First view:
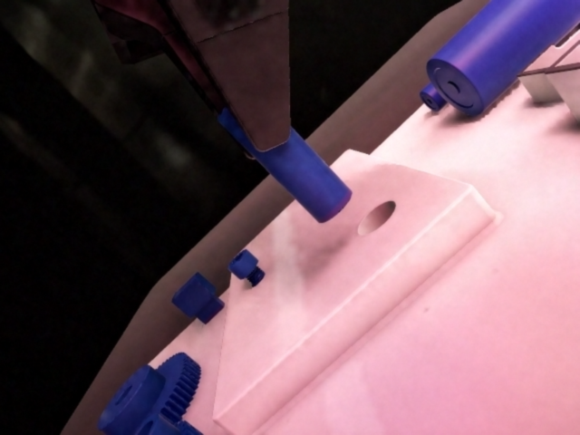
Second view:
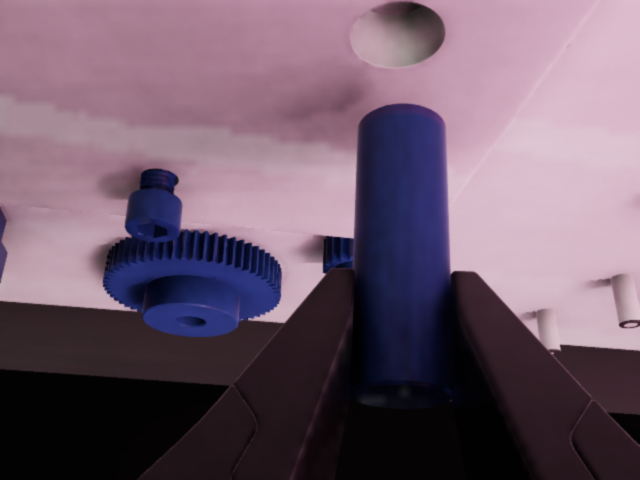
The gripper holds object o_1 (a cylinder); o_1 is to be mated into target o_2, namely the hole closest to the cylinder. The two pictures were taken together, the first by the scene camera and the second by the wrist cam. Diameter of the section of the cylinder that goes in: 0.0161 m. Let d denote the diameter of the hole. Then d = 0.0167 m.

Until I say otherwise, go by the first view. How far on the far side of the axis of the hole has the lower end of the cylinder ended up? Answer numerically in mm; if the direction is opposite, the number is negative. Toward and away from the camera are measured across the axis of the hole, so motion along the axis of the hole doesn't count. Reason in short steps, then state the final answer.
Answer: The first view: leading end at (335, 207), hole at (376, 217)
The second view: leading end at (401, 128), hole at (397, 37)
Let g be the gap along the axis, d the offset away from the first view's camera, and s the offset to the right in the first view
s ≈ -8.0 mm
In the first view it looks 11.8 mm out along the axis: 0.93 g + 0.38 d + 0.01 s = 11.8
In the second view it looks 0.0 mm across the axis (right is positive): -0.94 d + 0.34 s = 0.0
Solving: g = 14.0 mm, d = -2.9 mm
Answer: -2.9
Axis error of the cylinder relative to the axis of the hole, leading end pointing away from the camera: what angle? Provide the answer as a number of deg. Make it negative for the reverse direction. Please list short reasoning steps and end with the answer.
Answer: Leading end at (335, 207)
20 mm back along its center line: (296, 166)
If it were straight, that would be at (296, 166)
The difference has a component of 0.3 px away from the camera
At about 0.47 px/mm, that's 0.3 / 0.47 = 0.6 mm
Its tail end leans asin(0.6 / 20) = 2° that way, so its leading end points toward the camera
Answer: -2
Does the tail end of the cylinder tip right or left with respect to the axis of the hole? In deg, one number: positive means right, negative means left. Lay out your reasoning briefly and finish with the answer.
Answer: Leading end at (335, 207)
20 mm back along its center line: (296, 166)
If it were straight, that would be at (296, 166)
The difference has a component of 0.7 px left
At about 2.96 px/mm, that's 0.7 / 2.96 = 0.2 mm
Its tail end leans asin(0.2 / 20) = 1° that way, so its leading end points right
Answer: -1
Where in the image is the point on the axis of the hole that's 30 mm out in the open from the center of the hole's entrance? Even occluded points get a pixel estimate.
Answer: (321, 157)
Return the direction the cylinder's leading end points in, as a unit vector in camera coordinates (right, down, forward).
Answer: [0.70, 0.69, 0.20]
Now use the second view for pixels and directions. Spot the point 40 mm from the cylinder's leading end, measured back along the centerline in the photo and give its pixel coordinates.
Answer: (402, 337)
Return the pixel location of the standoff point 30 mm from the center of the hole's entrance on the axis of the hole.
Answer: (403, 178)
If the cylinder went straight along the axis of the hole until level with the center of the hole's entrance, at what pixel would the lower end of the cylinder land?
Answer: (398, 68)
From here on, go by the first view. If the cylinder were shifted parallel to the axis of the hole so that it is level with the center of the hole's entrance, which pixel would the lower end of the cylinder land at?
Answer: (361, 234)
